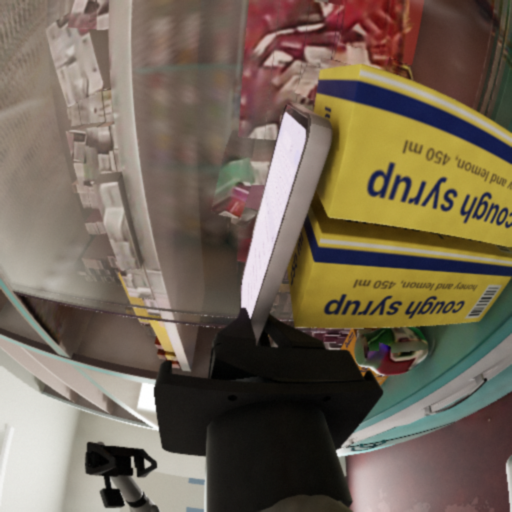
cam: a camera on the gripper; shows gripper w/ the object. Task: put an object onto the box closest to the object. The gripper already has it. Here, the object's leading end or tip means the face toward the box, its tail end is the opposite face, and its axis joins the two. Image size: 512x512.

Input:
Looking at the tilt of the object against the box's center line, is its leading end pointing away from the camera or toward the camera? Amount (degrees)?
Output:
6° away
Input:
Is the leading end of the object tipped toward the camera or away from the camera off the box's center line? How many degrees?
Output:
6° away
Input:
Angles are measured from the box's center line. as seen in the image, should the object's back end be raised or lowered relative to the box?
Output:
it should be lowered.
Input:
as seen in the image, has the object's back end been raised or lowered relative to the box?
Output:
it's been raised.
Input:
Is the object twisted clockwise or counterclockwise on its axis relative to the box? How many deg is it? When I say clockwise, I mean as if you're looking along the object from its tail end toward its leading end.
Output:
2° clockwise
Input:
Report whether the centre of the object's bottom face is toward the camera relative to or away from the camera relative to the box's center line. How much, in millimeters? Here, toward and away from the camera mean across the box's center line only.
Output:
Hard to tell from this view: somewhere between 1.0 mm toward and 12.0 mm away. I'd look again from closer, or from another side.
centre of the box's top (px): (298, 249)
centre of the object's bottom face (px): (277, 239)
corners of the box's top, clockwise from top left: (300, 178), (322, 232), (293, 328), (285, 259)
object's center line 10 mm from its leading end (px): (262, 237)
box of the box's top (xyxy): [285, 178, 322, 328]
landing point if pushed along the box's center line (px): (296, 241)
